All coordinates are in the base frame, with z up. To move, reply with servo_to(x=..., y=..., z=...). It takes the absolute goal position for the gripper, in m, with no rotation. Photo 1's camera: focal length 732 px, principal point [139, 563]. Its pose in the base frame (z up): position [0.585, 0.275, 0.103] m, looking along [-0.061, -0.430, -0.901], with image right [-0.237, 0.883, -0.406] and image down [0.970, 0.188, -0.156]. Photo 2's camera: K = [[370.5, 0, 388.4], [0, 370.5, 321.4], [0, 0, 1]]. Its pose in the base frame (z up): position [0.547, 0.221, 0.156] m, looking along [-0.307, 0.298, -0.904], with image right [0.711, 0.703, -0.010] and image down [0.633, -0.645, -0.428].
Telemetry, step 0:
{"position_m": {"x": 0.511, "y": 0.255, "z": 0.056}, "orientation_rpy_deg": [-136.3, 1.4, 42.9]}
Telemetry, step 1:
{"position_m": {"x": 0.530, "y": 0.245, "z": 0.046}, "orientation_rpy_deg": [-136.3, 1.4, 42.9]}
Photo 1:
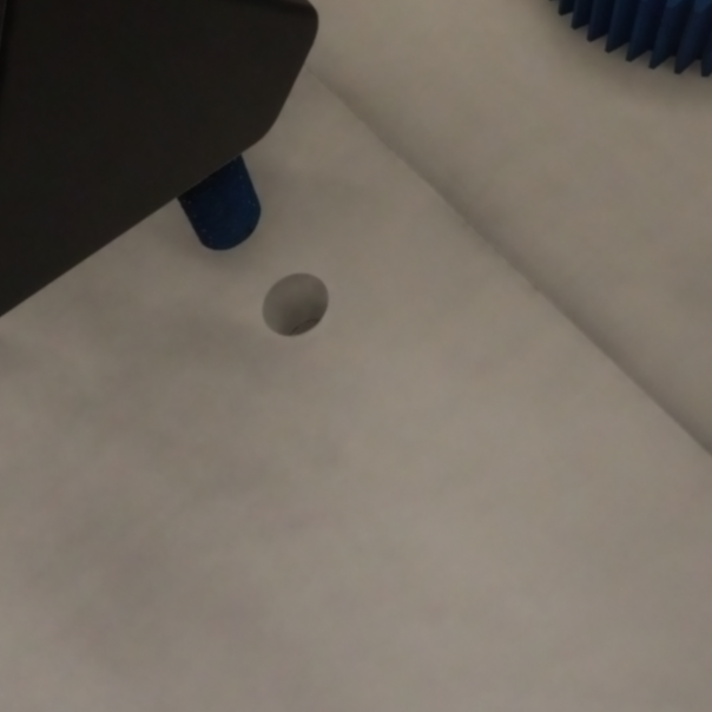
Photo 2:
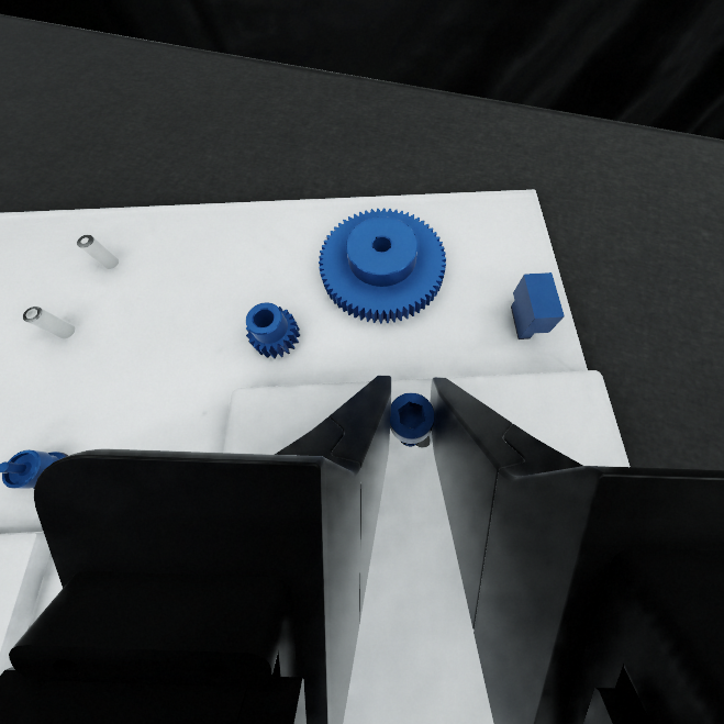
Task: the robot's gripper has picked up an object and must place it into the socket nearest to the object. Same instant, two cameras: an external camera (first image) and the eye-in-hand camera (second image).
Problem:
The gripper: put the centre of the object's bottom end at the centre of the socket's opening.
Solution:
servo_to(x=0.532, y=0.250, z=0.030)
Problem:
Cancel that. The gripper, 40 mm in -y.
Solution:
servo_to(x=0.530, y=0.205, z=0.046)
